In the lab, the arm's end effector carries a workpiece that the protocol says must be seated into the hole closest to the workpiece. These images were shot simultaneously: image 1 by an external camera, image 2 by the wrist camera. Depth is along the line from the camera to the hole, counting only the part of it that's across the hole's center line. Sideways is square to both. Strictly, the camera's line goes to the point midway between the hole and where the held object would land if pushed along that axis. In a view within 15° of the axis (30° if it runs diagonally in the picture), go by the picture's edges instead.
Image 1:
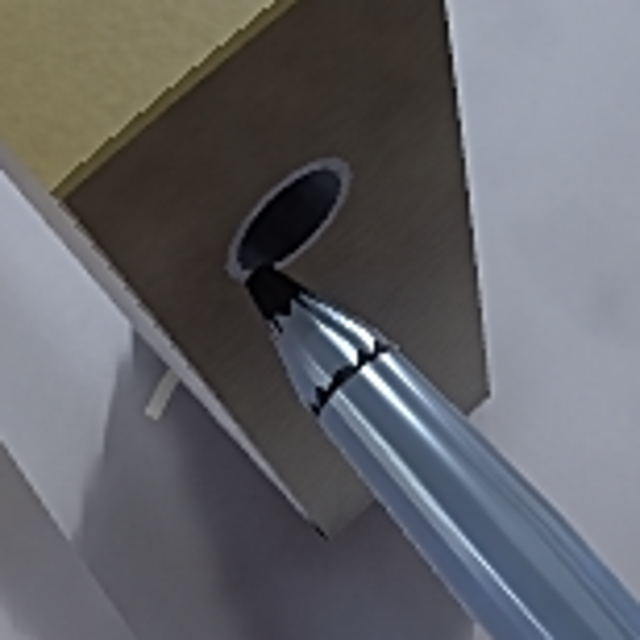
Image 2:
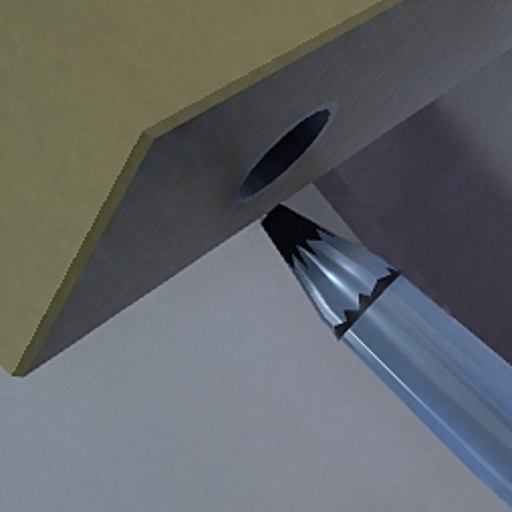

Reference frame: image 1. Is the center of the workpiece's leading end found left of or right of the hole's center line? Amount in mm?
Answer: Left, 4.2 mm
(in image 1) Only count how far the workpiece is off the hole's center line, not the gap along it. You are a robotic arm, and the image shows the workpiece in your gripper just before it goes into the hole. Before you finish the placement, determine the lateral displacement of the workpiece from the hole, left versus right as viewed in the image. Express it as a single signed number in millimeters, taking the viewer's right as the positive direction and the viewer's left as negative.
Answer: -4.2 mm
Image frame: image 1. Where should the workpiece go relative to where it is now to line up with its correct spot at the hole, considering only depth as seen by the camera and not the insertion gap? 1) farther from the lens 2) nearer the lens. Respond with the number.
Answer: 1
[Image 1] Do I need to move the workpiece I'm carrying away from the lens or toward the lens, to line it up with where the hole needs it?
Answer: I need to move it away from the lens.
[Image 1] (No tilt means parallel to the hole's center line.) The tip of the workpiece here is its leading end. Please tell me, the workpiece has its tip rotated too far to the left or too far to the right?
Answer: Too far to the right.
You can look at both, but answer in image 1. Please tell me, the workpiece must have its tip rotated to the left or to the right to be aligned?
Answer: To the left.
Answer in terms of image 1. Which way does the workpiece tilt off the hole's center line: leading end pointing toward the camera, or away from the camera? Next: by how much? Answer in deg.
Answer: Toward, 4°
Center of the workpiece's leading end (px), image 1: (257, 274)
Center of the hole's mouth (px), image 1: (290, 220)
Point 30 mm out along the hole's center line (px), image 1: (597, 536)
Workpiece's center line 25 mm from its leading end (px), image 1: (507, 555)
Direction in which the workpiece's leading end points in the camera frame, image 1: [-0.64, -0.74, 0.19]
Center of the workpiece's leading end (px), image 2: (270, 213)
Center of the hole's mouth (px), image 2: (284, 153)
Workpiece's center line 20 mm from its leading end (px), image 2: (461, 390)
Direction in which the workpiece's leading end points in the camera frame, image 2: [-0.72, -0.68, -0.12]
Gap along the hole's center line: 2.0 mm
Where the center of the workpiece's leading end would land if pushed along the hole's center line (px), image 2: (251, 194)
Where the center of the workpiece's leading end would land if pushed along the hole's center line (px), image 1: (238, 255)
